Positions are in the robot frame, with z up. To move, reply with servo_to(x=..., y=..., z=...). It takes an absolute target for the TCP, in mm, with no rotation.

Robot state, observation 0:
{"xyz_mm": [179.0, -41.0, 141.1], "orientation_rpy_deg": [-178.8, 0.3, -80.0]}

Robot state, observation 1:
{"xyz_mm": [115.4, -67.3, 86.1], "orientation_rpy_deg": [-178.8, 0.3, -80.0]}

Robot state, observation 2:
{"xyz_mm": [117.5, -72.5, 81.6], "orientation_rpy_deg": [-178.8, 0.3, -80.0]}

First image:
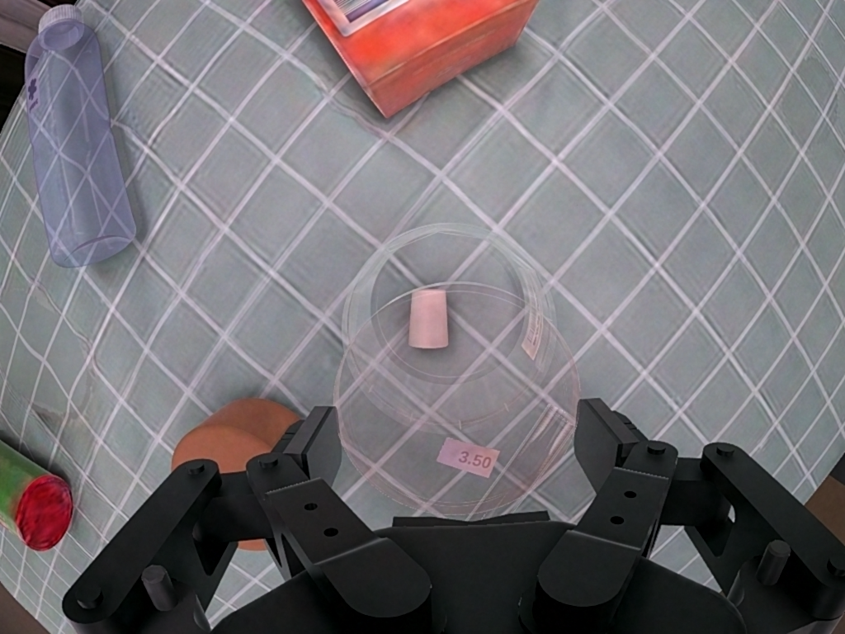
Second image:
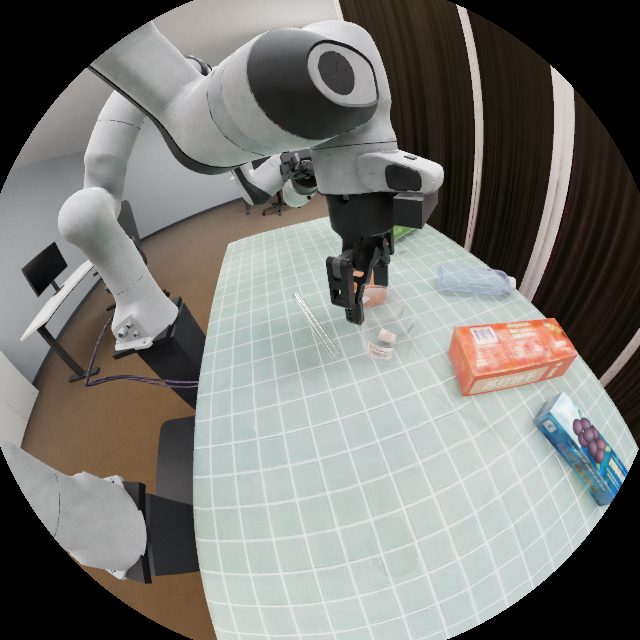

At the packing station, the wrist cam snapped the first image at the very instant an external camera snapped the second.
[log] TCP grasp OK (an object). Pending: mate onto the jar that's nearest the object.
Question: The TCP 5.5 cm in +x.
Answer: servo_to(x=172.5, y=-72.5, z=81.6)

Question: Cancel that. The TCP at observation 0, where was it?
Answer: [179.0, -41.0, 141.1]
